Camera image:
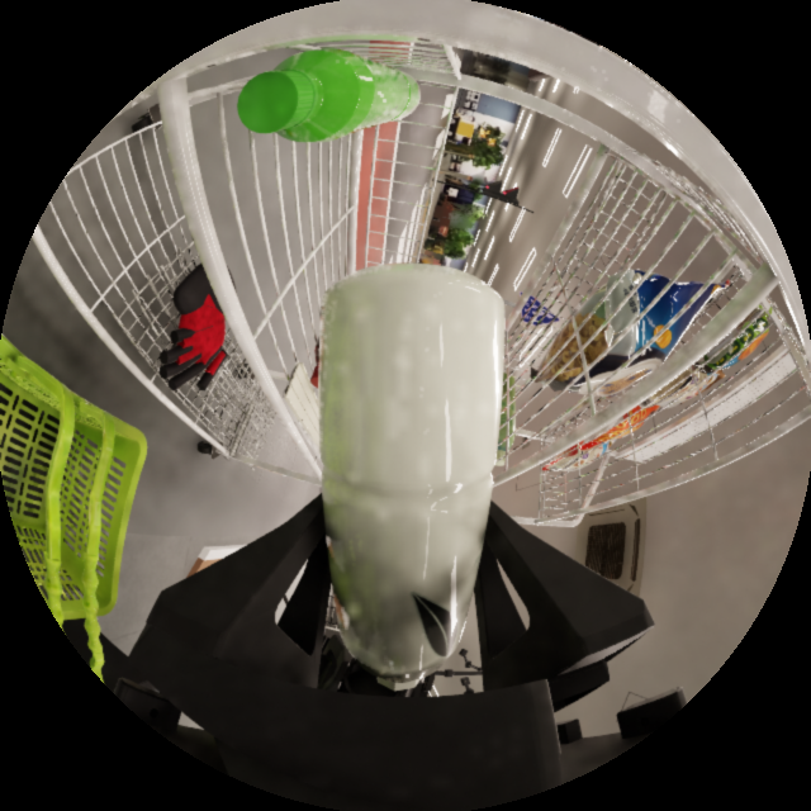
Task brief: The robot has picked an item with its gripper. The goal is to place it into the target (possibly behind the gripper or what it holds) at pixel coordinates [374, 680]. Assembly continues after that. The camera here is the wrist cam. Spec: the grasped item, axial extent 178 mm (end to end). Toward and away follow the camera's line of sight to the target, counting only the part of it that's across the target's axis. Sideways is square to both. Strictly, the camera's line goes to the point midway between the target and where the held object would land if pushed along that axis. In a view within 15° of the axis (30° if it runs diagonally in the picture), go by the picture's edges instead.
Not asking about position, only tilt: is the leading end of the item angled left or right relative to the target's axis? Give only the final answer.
Right
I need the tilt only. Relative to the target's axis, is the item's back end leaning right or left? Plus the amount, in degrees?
Left, 12 degrees
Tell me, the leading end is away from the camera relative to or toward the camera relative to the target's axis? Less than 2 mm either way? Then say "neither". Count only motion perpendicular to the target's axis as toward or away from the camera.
Away
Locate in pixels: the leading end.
(399, 671)
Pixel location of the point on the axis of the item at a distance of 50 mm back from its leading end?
(401, 620)
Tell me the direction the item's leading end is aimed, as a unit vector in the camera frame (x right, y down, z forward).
[-0.03, 0.99, 0.13]
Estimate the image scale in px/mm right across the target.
1.9
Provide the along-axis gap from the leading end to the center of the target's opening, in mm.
6 mm
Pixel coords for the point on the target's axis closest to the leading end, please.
(376, 676)
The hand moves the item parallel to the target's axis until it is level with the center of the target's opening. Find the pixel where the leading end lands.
(396, 675)
